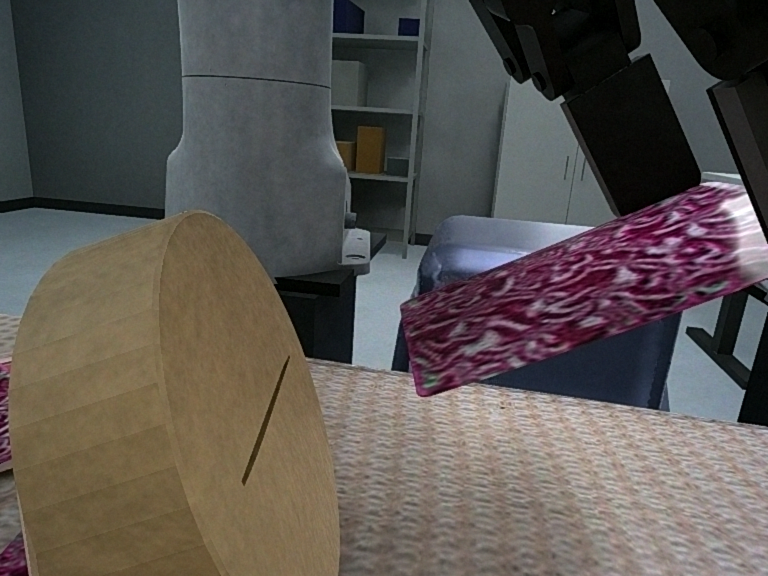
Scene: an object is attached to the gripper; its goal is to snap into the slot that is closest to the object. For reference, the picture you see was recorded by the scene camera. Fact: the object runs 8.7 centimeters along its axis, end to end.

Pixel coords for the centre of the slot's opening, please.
[271, 405]

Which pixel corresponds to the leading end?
[406, 341]

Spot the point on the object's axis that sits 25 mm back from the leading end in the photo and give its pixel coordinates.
[513, 300]

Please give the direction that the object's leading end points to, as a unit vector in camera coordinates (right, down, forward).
[-0.93, 0.36, 0.07]

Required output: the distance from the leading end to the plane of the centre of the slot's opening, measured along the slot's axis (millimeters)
33

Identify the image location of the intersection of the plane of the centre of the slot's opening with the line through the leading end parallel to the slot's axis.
[266, 386]

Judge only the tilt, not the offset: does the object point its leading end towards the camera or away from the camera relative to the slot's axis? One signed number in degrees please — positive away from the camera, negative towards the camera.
1

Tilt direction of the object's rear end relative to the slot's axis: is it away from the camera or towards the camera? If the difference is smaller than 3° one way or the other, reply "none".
none

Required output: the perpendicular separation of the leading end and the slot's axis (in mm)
5
